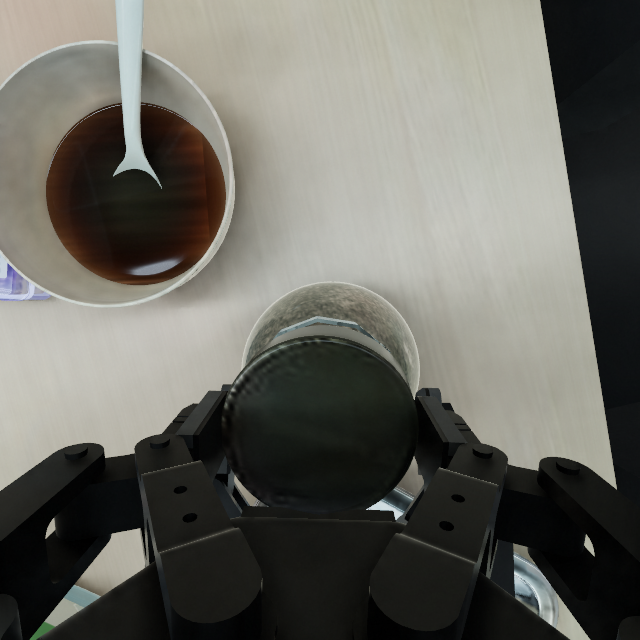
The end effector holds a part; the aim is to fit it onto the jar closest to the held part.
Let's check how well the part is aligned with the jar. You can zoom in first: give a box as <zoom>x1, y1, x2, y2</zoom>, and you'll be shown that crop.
<zoom>140, 220, 500, 580</zoom>
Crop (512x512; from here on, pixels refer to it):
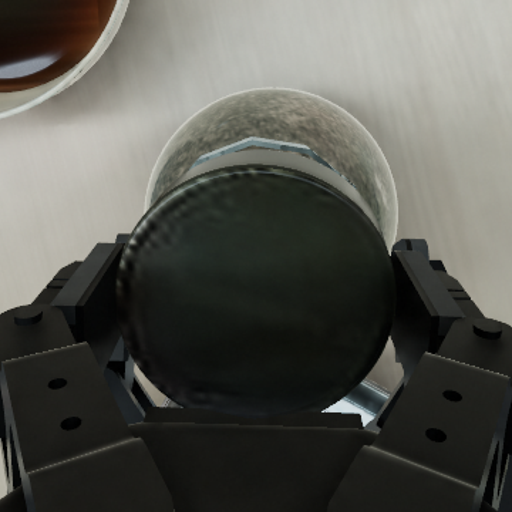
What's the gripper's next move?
Swing the part's back end 8° towards the camera, pivoting on its leading end. Shift the part 4.2 mm towards the camera. Then push it straight on.
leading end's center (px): (260, 273)
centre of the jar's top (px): (262, 252)
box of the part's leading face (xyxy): [134, 149, 387, 386]
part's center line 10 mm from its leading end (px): (260, 290)
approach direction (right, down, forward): [0.00, -0.07, 1.00]
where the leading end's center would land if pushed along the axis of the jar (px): (260, 268)
